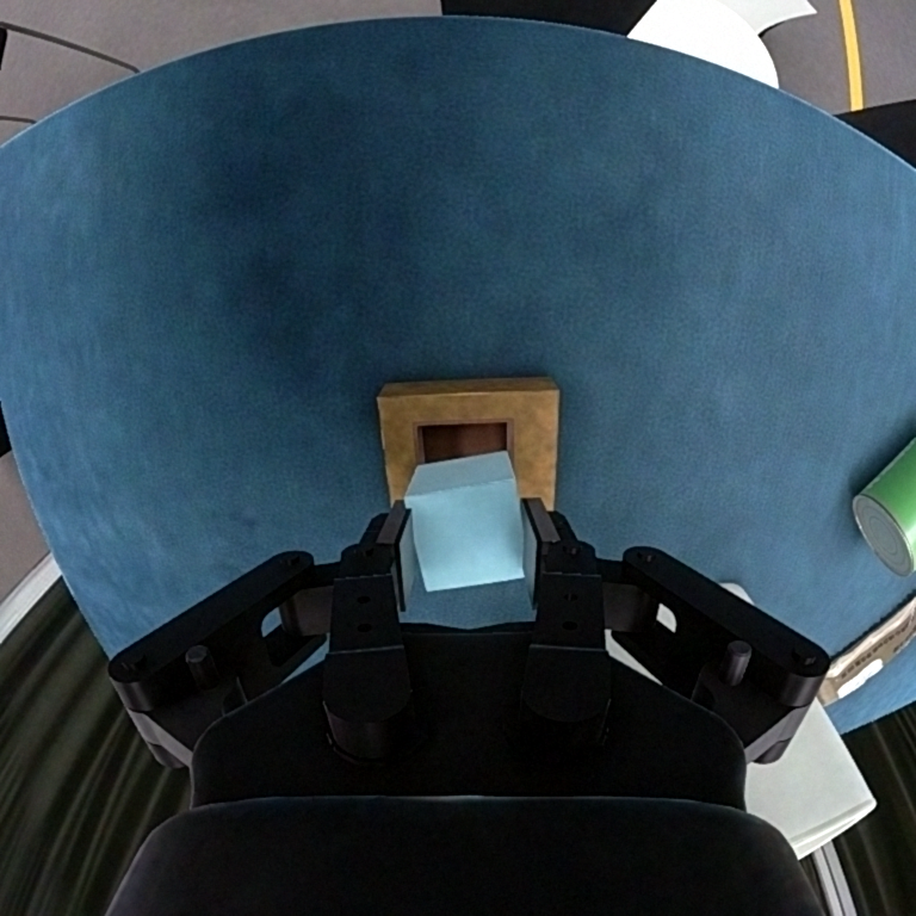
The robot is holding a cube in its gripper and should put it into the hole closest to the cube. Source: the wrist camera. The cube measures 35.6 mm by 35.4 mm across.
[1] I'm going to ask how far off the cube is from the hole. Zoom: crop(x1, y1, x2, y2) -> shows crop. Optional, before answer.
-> crop(360, 370, 600, 610)
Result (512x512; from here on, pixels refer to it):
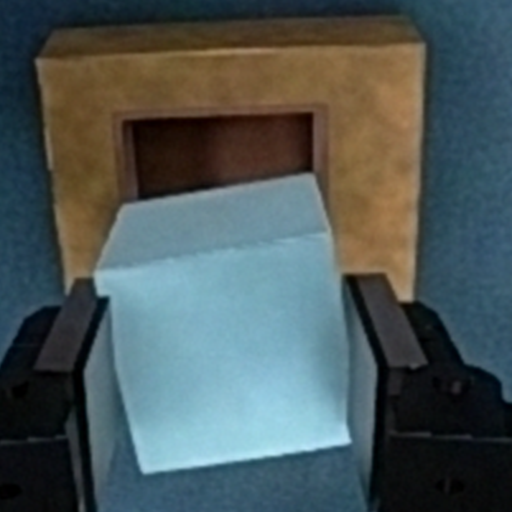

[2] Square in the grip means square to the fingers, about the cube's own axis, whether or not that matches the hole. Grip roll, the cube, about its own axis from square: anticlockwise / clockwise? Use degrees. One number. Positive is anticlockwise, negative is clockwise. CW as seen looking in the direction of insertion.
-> 9

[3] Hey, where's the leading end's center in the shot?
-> [233, 278]

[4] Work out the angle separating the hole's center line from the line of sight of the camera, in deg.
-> 27°

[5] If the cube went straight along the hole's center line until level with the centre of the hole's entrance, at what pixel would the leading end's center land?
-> [233, 240]

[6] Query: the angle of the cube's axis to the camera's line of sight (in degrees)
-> 20°

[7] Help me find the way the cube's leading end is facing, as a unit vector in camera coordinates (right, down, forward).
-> [0.03, -0.26, 0.97]

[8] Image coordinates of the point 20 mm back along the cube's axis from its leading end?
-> [232, 319]

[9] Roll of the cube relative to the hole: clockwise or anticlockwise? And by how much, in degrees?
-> anticlockwise, 8°

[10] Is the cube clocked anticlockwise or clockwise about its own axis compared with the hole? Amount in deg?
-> anticlockwise, 8°

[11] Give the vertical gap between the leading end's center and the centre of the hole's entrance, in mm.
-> 15 mm

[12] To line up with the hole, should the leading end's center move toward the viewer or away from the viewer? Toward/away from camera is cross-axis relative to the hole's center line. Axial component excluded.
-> toward

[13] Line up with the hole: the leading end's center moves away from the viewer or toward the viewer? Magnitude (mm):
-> toward, 8 mm

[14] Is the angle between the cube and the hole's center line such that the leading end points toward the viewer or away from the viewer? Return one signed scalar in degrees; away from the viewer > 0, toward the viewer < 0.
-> 11

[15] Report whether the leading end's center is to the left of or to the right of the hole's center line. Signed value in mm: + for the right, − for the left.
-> 2

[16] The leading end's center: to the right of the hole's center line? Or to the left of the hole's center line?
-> right

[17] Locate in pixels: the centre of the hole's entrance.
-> [224, 204]
